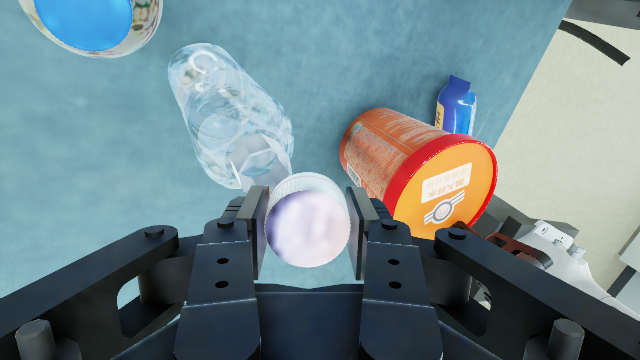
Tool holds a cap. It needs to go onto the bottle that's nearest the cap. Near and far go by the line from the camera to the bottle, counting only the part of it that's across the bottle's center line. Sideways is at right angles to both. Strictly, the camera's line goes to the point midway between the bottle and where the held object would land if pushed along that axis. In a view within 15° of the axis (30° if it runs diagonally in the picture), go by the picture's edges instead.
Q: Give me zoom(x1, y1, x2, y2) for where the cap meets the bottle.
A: zoom(210, 120, 370, 280)
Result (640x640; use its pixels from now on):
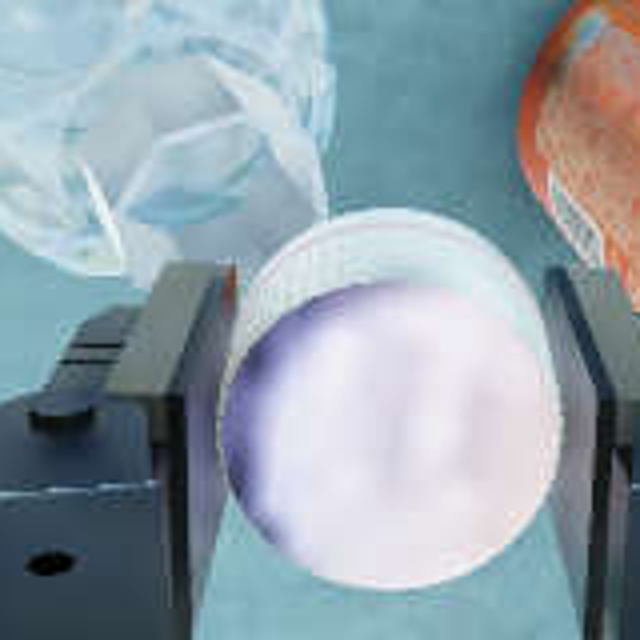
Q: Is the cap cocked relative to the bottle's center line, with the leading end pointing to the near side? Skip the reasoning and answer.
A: no
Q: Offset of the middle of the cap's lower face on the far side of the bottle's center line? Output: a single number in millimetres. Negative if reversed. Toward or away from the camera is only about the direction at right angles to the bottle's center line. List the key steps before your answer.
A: Leading end at (390, 358), bottle at (224, 213)
Gap along the axis ≈ 33.2 mm
Pushed straight on, it lands at (281, 207)
Its miss has a component of 26.5 px to the far side
Scale that way ≈ 6.94 px/mm
Offset = 26.5 / 6.94 = 3.8 mm
=> 3.8
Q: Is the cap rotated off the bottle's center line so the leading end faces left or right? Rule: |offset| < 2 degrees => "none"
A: right
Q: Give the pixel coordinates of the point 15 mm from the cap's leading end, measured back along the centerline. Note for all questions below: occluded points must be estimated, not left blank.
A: (390, 419)
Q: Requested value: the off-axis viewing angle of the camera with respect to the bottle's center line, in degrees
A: 34
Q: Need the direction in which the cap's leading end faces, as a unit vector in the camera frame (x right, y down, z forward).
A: [-0.03, -0.30, 0.95]
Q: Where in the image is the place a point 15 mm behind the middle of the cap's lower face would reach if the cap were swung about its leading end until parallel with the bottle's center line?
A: (452, 444)
